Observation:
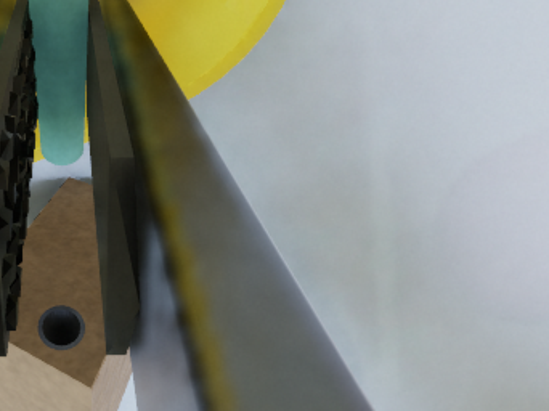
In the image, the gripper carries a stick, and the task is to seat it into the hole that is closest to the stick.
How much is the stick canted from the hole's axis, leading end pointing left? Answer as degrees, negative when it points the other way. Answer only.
-1

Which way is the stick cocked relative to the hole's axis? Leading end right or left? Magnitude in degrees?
1 degree right

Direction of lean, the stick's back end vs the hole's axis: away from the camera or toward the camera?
toward

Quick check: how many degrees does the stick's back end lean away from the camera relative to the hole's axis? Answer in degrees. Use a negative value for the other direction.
-15

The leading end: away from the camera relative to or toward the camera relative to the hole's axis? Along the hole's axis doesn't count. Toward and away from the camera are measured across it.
toward

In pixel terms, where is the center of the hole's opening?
[61, 326]

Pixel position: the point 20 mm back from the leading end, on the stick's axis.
[60, 79]

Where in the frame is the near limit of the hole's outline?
[61, 345]

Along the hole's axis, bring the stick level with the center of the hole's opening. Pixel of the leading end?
[63, 358]
